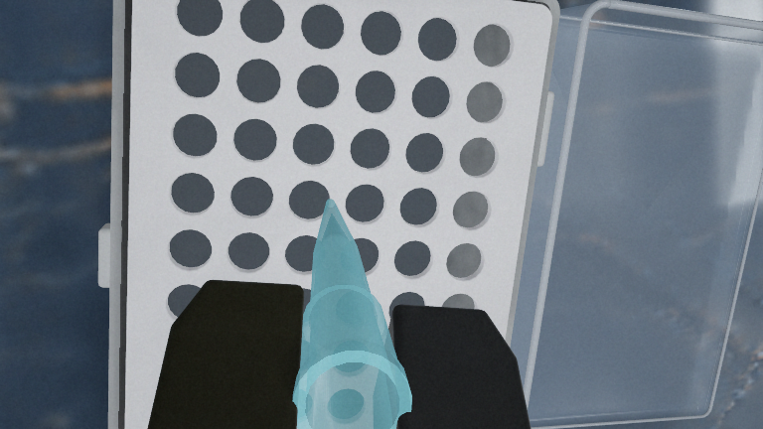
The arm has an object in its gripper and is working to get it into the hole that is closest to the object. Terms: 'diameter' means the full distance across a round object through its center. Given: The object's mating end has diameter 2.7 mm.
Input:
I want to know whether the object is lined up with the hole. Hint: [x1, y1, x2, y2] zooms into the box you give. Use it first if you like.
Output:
[280, 160, 410, 290]
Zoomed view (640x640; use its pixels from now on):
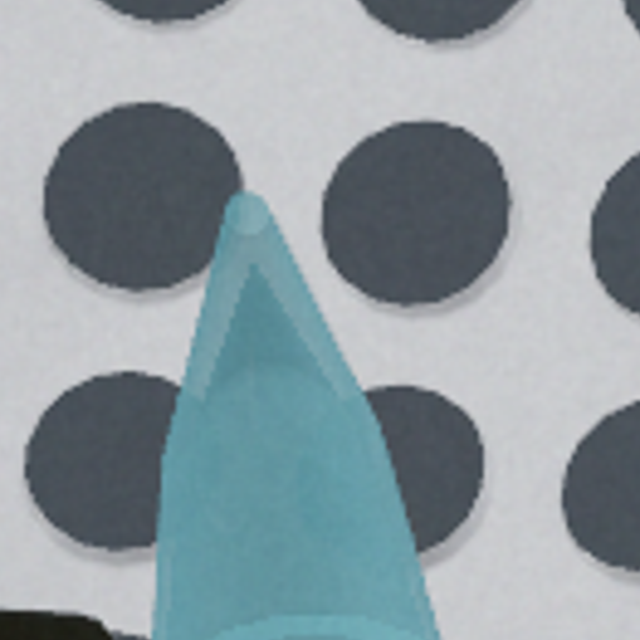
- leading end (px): (247, 213)
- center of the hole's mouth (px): (146, 203)
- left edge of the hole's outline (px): (42, 207)
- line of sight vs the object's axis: 13 degrees

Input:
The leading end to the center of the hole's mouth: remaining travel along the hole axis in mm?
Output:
Hard to tell when looking along the axis: roughly 0 to 12 mm. A side view would settle it.
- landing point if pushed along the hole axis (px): (230, 178)

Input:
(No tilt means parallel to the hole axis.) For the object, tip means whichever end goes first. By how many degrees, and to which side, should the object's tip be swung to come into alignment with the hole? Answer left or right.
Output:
5 degrees, left

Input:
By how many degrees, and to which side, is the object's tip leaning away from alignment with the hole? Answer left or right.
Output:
5 degrees, right

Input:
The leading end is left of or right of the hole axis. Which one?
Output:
right

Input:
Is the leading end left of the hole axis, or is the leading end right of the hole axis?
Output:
right

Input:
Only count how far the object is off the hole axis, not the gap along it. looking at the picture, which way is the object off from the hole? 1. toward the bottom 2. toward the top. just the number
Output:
2

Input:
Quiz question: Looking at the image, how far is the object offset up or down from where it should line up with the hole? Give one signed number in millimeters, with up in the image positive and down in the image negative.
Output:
+0.9 mm
